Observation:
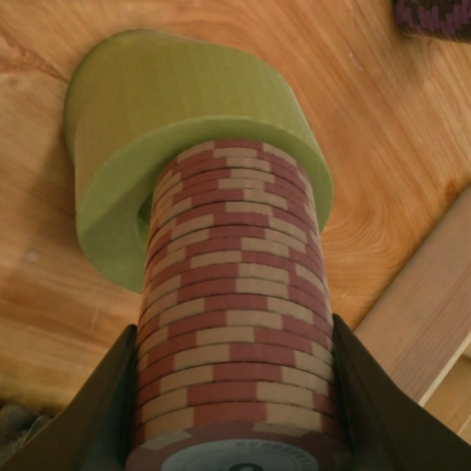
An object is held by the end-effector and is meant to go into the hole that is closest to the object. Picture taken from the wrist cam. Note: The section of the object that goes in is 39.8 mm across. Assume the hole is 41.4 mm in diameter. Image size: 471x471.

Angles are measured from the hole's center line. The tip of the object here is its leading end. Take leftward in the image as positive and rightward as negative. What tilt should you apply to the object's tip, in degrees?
10°
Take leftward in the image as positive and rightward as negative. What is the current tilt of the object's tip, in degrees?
-10°
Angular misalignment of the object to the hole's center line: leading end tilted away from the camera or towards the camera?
Away
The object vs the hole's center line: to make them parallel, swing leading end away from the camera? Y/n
No
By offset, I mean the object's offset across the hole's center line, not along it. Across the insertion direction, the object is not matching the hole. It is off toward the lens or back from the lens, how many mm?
Toward the lens, 13.5 mm.
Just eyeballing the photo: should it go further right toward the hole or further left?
It should go further left.
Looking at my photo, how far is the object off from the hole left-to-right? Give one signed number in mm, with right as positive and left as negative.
+7.3 mm
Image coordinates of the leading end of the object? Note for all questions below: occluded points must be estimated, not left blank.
(232, 201)
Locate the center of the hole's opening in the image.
(209, 223)
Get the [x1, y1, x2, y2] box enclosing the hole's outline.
[134, 166, 282, 272]
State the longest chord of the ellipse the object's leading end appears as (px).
158
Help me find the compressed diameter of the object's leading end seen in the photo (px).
114
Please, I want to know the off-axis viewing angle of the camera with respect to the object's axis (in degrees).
44
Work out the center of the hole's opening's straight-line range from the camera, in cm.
15.7 cm
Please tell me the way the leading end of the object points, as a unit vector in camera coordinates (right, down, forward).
[-0.02, -0.74, 0.68]
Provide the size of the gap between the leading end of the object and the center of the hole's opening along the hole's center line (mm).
7.0
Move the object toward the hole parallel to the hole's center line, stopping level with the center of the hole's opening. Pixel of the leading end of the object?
(227, 182)
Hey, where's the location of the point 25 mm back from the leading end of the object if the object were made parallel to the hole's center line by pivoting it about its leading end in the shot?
(254, 279)
